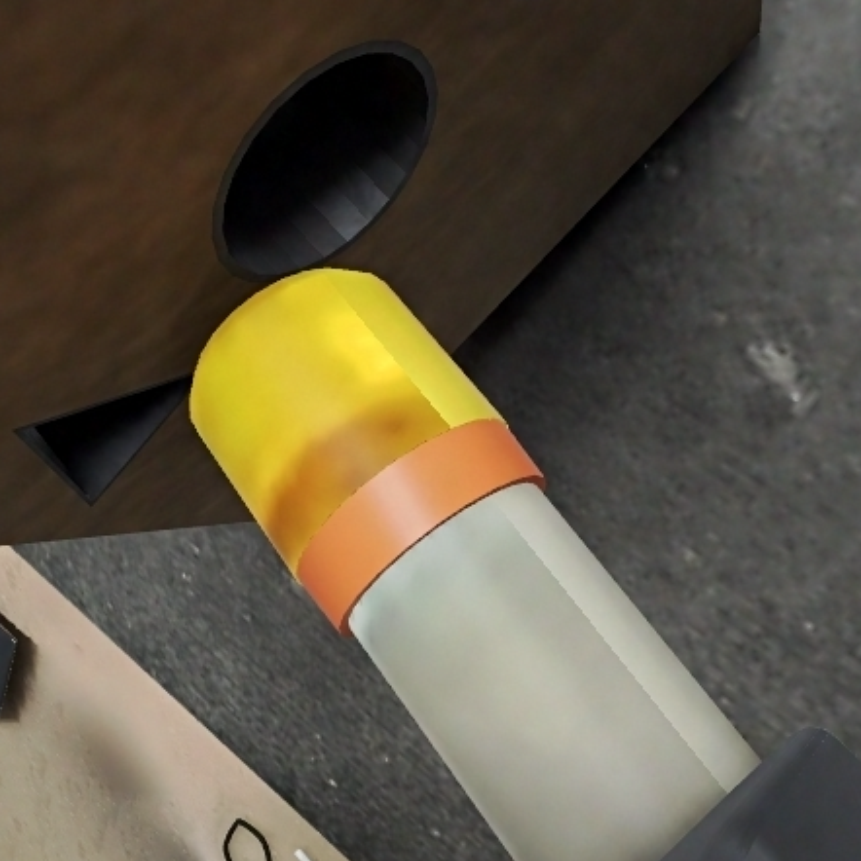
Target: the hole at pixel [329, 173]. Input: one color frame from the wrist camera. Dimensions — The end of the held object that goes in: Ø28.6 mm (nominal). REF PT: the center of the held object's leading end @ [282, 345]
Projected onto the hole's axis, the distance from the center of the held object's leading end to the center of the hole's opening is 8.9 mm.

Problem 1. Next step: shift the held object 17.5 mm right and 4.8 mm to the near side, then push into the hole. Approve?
Not yet. Swing the held object's rear end 3° right and 5° to the far side, pivoting on its leading end. Then make that move, and push it straight in.
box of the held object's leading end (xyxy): [185, 259, 372, 420]
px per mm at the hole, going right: 8.9
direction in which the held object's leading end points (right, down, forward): [-0.59, -0.77, 0.25]
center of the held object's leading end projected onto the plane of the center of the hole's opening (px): [237, 294]
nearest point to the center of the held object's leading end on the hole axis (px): [379, 226]
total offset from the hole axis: 18.1 mm
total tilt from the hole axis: 6°
